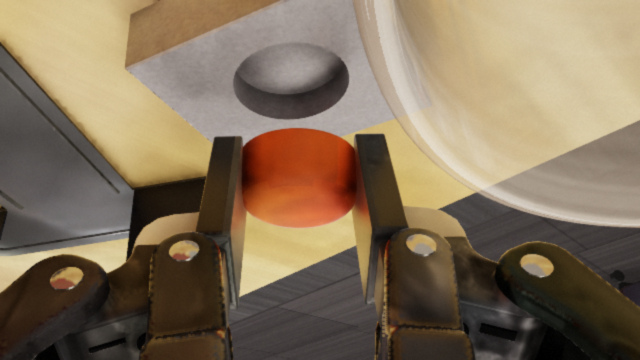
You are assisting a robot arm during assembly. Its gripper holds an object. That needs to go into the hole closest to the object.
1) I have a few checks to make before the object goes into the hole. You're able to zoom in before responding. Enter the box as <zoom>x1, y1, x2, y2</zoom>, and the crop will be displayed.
<zoom>160, 0, 420, 260</zoom>
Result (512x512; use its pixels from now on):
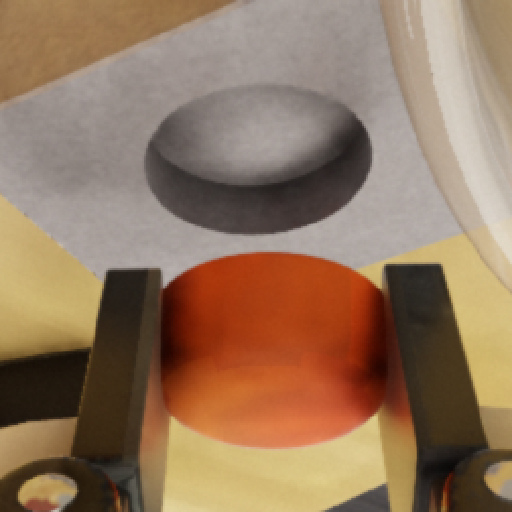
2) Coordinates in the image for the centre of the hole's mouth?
[259, 166]
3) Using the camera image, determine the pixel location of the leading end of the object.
[273, 310]
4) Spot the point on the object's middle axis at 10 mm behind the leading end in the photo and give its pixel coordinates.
[272, 381]
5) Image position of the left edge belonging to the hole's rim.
[144, 175]
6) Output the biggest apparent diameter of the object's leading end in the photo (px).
233
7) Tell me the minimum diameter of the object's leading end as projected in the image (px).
112
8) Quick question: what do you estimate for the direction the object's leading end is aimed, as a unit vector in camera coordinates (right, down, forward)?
[0.00, -0.89, 0.45]
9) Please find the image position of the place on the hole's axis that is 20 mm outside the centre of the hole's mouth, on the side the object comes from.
[269, 286]
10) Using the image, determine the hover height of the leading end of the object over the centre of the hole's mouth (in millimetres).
22
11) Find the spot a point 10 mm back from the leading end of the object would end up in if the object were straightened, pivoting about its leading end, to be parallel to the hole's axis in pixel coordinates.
[279, 378]
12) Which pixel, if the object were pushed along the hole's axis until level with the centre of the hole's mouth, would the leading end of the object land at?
[261, 175]
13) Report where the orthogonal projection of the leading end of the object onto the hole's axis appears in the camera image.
[271, 301]
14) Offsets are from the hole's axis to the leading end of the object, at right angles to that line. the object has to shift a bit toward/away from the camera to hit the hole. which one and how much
toward, 2 mm
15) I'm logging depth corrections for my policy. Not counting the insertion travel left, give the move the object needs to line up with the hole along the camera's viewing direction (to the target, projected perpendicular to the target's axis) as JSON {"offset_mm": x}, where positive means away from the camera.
{"offset_mm": -2}
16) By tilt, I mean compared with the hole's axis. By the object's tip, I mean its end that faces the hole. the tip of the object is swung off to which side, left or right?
right
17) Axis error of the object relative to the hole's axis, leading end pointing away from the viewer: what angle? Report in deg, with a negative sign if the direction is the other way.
-4.0
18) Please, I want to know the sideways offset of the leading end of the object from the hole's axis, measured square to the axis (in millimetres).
2
